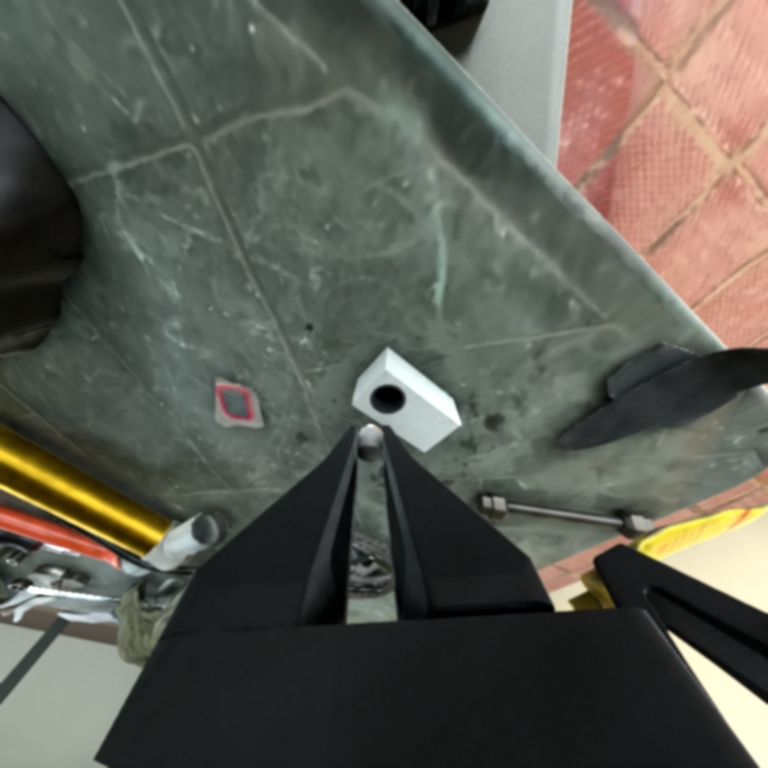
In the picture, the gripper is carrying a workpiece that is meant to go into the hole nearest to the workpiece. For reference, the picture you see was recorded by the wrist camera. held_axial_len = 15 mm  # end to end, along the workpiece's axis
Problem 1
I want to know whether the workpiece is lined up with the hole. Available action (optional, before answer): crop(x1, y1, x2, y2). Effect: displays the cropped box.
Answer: crop(320, 360, 430, 470)
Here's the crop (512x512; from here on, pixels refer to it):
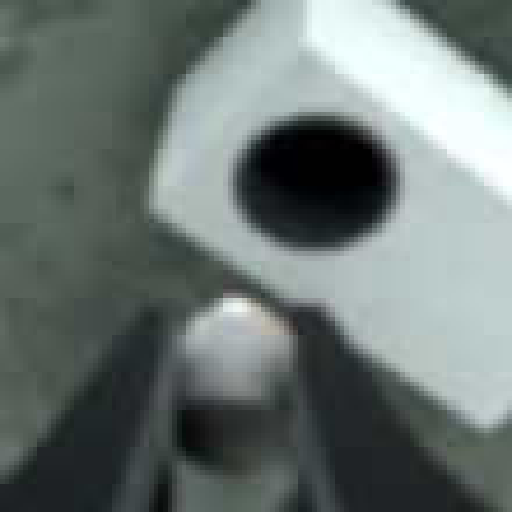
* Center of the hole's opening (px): (316, 185)
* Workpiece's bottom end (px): (237, 327)
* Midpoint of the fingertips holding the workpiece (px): (233, 351)
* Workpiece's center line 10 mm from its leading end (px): (229, 398)
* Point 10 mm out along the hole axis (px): (312, 238)
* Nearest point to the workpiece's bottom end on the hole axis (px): (310, 276)
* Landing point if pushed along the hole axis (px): (250, 233)
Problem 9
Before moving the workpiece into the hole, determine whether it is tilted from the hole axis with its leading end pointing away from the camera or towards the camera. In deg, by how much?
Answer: Towards, 1°
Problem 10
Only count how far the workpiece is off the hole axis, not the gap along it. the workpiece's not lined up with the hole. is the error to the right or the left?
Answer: to the left
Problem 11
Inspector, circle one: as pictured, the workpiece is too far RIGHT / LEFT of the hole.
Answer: Left
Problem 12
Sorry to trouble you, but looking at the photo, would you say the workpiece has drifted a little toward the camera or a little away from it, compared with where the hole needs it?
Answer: away
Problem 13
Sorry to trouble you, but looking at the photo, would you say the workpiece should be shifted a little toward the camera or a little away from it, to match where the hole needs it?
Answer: toward
